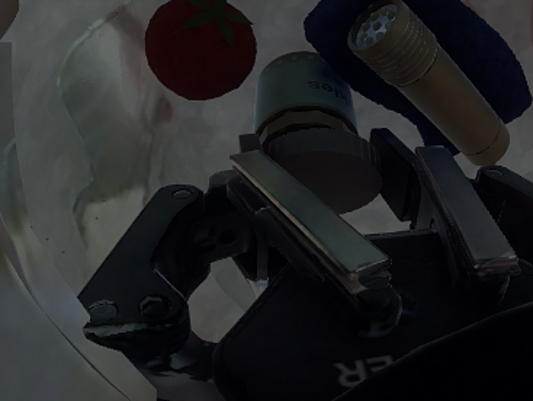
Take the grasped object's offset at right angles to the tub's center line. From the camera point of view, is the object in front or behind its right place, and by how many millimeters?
In front, 6.2 mm

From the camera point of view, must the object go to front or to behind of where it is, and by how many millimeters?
To behind, 6.2 mm

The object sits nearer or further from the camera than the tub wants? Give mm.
Nearer, 6.2 mm.

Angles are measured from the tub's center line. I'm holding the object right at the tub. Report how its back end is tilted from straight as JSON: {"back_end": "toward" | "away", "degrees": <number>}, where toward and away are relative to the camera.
{"back_end": "away", "degrees": 10}

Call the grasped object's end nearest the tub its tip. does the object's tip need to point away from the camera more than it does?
yes

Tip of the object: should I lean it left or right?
Left.

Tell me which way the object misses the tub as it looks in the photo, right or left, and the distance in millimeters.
Right, 4.5 millimeters

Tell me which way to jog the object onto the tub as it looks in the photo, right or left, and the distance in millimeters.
Left, 4.5 millimeters

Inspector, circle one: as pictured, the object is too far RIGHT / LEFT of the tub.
Right
